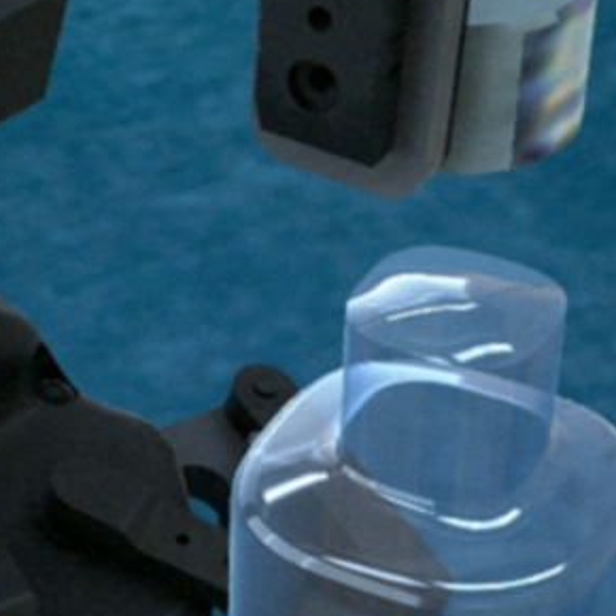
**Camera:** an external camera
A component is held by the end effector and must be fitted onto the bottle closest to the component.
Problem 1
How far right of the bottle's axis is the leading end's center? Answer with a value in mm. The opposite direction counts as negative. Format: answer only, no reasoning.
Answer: -4
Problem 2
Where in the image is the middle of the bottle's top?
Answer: (456, 303)
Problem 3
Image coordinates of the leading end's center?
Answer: (436, 105)
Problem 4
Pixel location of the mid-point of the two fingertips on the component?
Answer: (430, 47)
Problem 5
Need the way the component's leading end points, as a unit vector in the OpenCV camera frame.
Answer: [-0.01, 0.80, 0.60]
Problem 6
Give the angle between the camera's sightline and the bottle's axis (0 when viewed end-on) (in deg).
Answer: 56.4°
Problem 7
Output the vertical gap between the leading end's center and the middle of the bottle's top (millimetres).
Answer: 28 mm
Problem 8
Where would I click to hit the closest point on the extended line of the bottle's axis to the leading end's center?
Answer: (471, 105)
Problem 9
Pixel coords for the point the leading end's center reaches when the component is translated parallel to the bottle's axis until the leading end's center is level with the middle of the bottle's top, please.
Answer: (424, 303)
